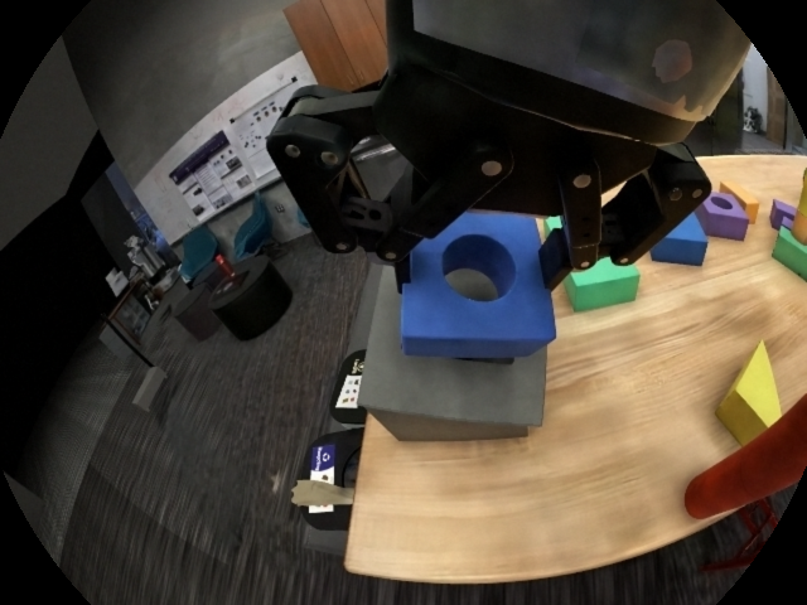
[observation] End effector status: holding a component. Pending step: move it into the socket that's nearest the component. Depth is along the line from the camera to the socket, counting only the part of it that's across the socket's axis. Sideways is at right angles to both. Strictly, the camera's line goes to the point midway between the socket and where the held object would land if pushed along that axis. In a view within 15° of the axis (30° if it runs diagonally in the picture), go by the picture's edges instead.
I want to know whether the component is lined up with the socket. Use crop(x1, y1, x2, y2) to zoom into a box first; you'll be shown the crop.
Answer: crop(360, 180, 600, 420)
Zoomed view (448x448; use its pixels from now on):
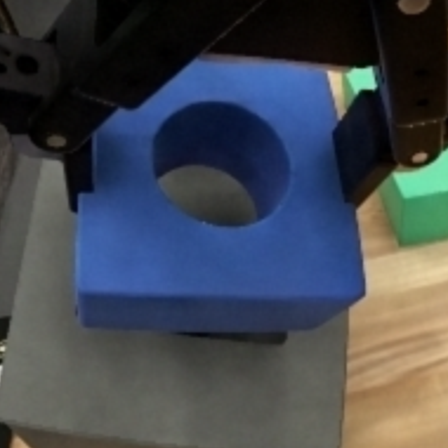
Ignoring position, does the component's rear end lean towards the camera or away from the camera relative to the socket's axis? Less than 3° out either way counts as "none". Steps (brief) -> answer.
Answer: If it were straight, the component would be seen about 24° from end-on
It's seen about 26° from end-on
Its rear end leans 26 - 24 = 2° away from the camera, so its leading end points towards the camera
Answer: none
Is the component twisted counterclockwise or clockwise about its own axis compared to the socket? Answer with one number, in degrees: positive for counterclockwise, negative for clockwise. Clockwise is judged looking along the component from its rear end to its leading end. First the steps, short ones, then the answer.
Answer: Across its leading end, its midline runs from (82, 214) to (308, 222)
Matched to the socket, that would run from (84, 202) to (308, 233)
So it's rolled about 6° counterclockwise
Answer: 6
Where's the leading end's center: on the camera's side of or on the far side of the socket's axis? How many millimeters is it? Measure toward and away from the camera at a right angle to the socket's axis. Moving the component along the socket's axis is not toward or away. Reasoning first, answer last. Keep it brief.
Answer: Leading end at (199, 218), socket at (192, 233)
Gap along the axis ≈ 25.4 mm
Pushed straight in, it lands at (187, 244)
Its miss has a component of 12.2 px towards the camera
Scale that way ≈ 2.5 px/mm
Offset = 12.2 / 2.5 = 4.9 mm
Answer: 4.9 mm to the camera's side
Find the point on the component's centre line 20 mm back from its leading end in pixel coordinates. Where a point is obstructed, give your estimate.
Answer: (210, 190)
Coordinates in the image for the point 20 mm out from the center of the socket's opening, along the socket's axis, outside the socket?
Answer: (201, 212)
